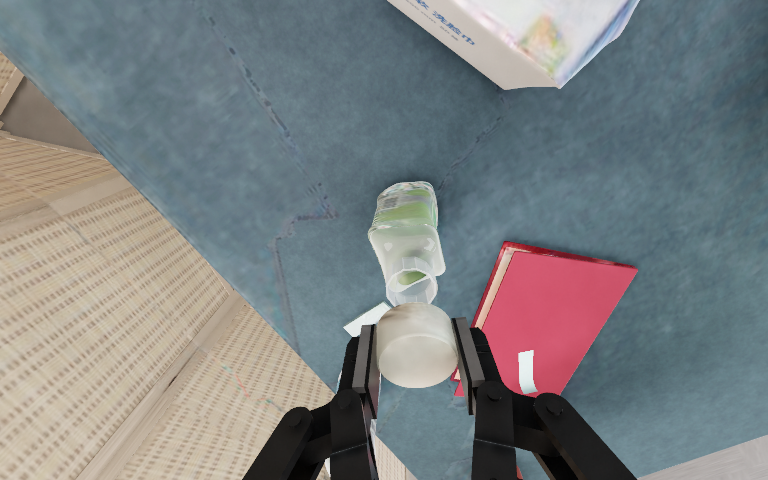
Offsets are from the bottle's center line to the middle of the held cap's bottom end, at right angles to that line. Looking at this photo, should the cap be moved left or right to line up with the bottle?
It should be moved right.
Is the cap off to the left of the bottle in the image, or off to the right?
It's off to the left.
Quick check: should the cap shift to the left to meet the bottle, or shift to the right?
It should shift to the right.
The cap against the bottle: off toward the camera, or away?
toward the camera
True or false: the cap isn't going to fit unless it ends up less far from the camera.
False
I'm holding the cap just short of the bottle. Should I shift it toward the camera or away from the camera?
I should shift it away from the camera.
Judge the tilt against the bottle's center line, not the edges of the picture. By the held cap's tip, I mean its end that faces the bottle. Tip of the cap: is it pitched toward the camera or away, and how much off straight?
Toward, 7°
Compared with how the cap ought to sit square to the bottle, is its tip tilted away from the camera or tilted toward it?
Toward it
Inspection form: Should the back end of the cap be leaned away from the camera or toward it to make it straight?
The back end should be leaned 7° toward the camera.
